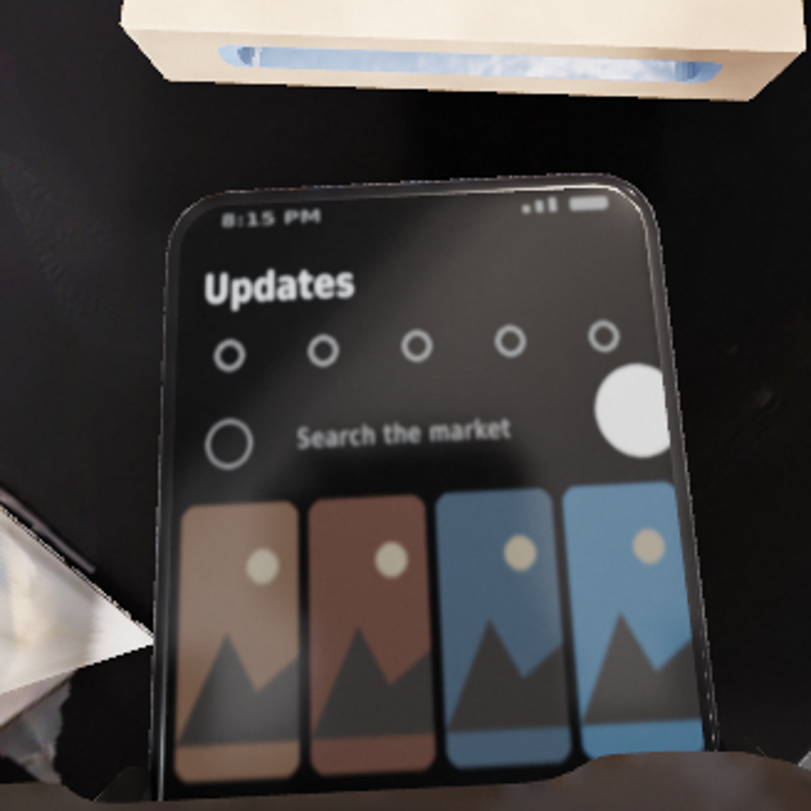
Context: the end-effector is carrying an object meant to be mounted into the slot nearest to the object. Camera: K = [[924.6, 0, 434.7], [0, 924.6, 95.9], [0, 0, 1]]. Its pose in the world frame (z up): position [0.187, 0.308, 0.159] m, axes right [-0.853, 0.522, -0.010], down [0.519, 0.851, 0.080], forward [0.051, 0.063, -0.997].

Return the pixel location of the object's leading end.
[410, 184]

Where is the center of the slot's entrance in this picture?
[468, 64]

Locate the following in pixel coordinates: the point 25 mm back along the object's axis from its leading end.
[417, 348]

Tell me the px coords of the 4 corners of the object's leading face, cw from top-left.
[194, 190], [625, 168], [616, 178], [207, 199]

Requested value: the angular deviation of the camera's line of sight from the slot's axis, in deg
70.2

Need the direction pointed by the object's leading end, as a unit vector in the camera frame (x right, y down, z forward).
[-0.05, -0.96, 0.29]

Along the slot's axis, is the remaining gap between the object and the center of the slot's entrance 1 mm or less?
No

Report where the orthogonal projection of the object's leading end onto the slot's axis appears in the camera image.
[465, 188]

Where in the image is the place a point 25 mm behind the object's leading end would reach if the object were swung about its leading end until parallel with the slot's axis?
[403, 347]

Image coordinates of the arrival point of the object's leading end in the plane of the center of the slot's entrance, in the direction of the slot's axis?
[416, 59]

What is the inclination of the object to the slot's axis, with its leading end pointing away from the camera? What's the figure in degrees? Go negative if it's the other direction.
-1.2

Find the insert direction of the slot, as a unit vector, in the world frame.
[-0.51, -0.77, -0.38]

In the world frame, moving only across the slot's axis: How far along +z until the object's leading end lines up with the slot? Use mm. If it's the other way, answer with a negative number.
-1.6

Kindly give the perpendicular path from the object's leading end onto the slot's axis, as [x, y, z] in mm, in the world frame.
[-6.9, 5.3, -1.6]

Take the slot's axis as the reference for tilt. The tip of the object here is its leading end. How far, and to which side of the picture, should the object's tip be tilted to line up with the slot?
4.9° to the right

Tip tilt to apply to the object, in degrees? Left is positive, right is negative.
-4.9°

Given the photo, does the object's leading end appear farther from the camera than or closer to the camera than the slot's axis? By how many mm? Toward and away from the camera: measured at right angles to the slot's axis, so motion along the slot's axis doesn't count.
1.7 mm closer

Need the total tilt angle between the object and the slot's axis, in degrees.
5.0
